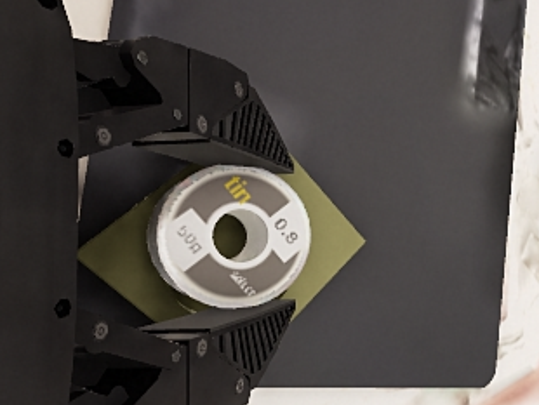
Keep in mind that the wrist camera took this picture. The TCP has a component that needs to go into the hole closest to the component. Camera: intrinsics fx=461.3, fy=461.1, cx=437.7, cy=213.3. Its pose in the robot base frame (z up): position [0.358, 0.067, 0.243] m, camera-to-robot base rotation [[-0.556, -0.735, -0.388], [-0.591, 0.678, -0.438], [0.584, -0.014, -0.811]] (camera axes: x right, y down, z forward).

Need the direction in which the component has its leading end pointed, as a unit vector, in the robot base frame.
[0.01, 0.04, -1.00]
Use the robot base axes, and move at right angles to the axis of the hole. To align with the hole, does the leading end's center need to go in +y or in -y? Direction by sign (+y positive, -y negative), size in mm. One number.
3
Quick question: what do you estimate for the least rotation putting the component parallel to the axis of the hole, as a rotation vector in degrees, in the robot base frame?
[-2, 1, 0]
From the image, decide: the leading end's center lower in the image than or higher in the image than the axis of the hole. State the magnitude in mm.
10 mm higher
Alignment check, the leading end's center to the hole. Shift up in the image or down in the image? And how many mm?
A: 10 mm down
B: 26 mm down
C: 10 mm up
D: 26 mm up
A
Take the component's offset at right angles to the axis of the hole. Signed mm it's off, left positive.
6 mm
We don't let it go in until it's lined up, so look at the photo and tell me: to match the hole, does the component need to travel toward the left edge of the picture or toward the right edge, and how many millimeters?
Toward the right edge, 6 mm
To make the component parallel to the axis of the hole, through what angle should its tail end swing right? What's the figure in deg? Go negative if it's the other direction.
-2
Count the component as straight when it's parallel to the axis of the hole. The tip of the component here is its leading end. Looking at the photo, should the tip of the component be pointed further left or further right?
It should be pointed further right.
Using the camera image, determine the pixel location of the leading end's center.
(222, 236)
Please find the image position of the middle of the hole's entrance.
(234, 258)
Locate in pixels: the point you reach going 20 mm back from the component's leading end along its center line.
(234, 236)
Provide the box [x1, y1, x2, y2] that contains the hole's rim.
[161, 195, 296, 322]
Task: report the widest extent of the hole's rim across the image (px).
136
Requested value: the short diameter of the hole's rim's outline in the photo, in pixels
125
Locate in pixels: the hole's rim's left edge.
(160, 262)
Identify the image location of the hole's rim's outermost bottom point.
(233, 322)
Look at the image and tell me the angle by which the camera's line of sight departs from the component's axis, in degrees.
13
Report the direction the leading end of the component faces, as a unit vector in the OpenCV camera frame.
[-0.62, 0.03, 0.79]
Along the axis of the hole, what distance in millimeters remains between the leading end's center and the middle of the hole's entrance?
Unclear from nearly end-on: roughly 0 to 15 mm. A side view would settle it.
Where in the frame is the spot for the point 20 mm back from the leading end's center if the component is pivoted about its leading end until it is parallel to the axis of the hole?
(232, 237)
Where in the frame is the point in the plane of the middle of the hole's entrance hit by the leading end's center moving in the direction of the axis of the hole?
(220, 236)
